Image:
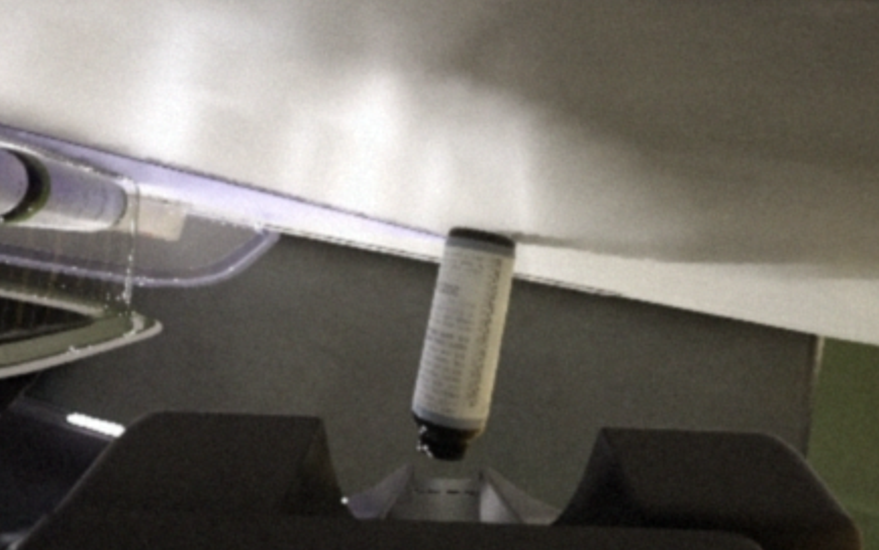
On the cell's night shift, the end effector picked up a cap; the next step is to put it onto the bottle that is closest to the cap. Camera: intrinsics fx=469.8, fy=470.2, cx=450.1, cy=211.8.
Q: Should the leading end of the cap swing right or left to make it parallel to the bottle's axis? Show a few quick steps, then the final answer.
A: Leading end at (447,479)
10 mm back along its center line: (445,518)
If it were straight, that would be at (440,513)
The difference has a component of 5.6 px right
At about 3.31 px/mm, that's 5.6 / 3.31 = 1.7 mm
Its rear end leans asin(1.7 / 10) = 10° that way, so its leading end points left
Answer: Right
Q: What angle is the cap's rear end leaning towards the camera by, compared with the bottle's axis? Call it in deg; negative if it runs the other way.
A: 23
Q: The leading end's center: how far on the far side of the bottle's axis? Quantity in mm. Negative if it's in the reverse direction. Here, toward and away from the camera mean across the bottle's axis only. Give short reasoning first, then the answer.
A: Leading end at (447,479), bottle at (442,450)
Gap along the axis ≈ 7.6 mm
Pushed straight on, it lands at (451,454)
Its miss has a component of 2.1 px closer to the camera
Scale that way ≈ 1.18 px/mm
Offset = 2.1 / 1.18 = 1.8 mm
Answer: -1.8
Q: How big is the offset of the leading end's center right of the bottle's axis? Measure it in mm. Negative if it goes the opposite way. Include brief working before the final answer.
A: Leading end at (447,479), bottle at (442,450)
Gap along the axis ≈ 7.6 mm
Pushed straight on, it lands at (451,454)
Its miss has a component of 10.3 px right
Scale that way ≈ 3.19 px/mm
Offset = 10.3 / 3.19 = 3.2 mm
Answer: 3.2
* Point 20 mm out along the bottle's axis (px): (429,516)
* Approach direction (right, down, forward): [0.19, -0.97, 0.12]
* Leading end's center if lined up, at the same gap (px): (437,474)
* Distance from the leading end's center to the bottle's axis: 3.7 mm
